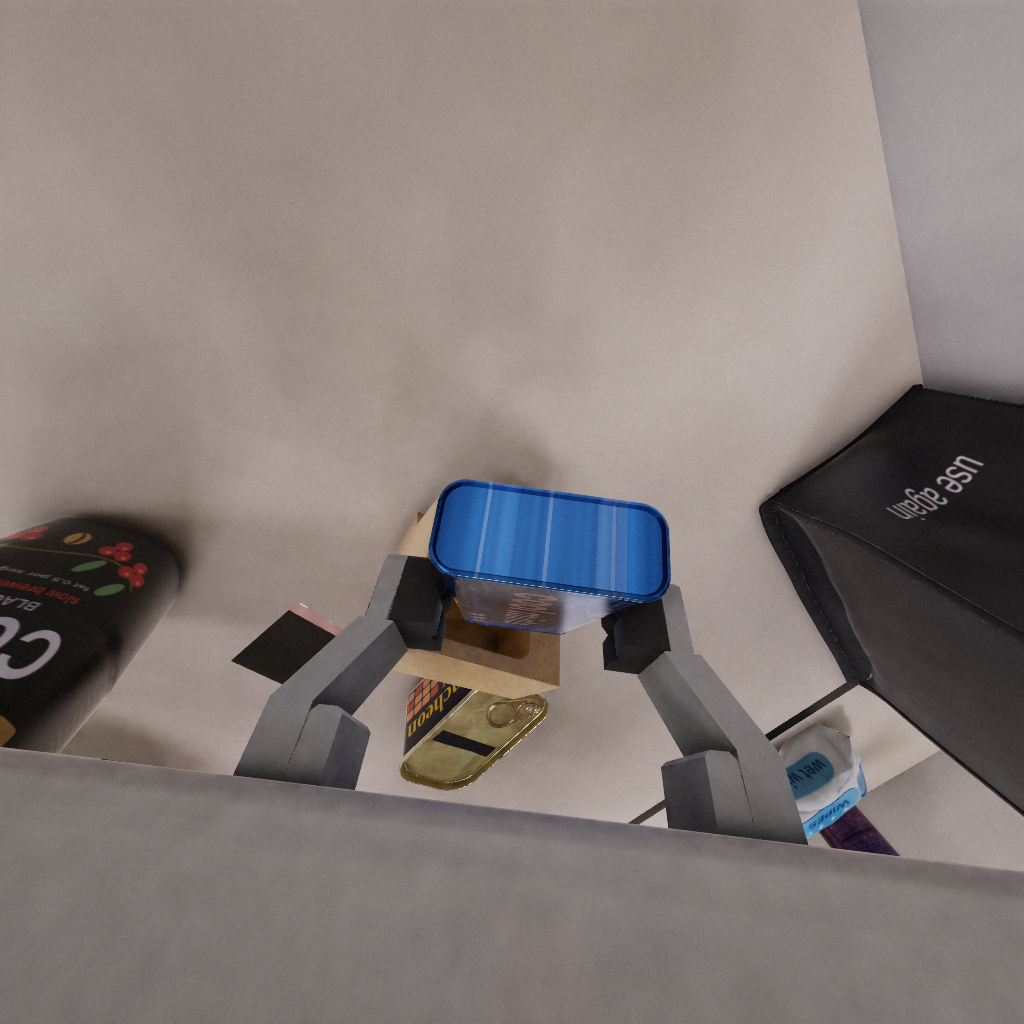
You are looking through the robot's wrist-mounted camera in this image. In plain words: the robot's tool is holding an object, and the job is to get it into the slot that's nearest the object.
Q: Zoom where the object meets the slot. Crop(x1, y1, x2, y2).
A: crop(390, 350, 860, 820)
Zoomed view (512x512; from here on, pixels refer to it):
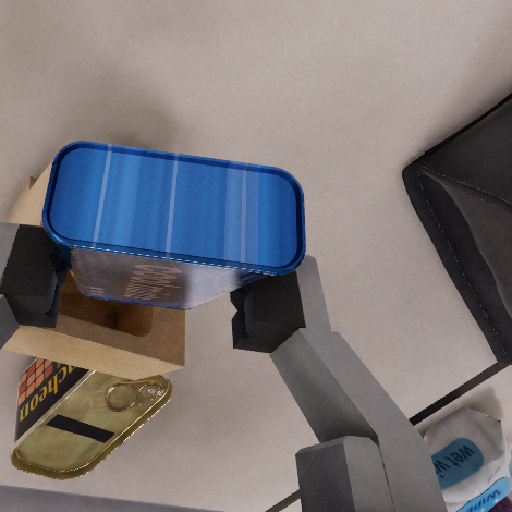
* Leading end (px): (138, 277)
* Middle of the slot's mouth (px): (106, 301)
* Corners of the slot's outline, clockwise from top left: (60, 260), (153, 292), (151, 340), (49, 310)
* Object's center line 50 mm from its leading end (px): (156, 243)
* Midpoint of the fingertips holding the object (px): (152, 245)
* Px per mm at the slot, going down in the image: 2.8
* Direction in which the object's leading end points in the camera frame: [-0.06, 0.37, 0.93]
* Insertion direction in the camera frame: [-0.53, 0.48, 0.70]
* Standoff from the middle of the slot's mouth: 22 mm
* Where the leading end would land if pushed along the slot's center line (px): (106, 295)
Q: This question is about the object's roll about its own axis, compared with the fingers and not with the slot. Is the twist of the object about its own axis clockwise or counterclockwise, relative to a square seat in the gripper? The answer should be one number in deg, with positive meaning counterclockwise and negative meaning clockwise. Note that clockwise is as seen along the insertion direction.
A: -1
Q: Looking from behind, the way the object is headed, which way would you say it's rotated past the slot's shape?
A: Counterclockwise.
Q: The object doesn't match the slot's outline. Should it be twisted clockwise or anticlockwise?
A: clockwise
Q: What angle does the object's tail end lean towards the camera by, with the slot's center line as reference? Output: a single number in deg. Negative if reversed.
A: 31
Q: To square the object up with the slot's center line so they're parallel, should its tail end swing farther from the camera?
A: Yes
